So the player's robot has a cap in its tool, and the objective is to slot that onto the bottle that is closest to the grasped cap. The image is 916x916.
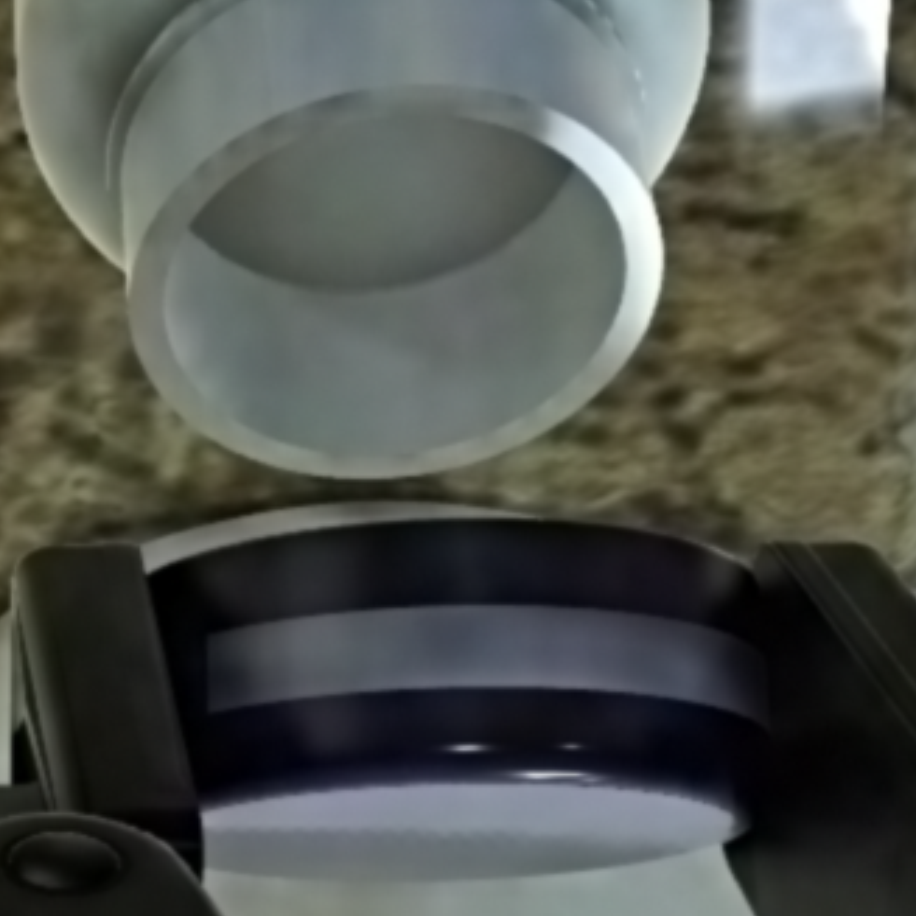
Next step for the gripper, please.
Tilt the cap's rear end 5.7° right and 25.8° to the near side, pivoting on its leading end. Shift the cap 1.9 mm to the near side. Then guide it straight on.
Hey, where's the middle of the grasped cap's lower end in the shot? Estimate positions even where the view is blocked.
[430, 603]
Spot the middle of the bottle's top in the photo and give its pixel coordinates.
[394, 296]
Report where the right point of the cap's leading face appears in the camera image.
[758, 587]
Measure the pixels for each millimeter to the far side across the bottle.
10.8
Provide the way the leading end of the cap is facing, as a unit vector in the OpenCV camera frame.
[-0.01, -0.98, 0.22]
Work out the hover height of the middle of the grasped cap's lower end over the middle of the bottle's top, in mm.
25.5 mm
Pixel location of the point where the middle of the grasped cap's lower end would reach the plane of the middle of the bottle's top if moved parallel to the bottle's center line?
[390, 317]
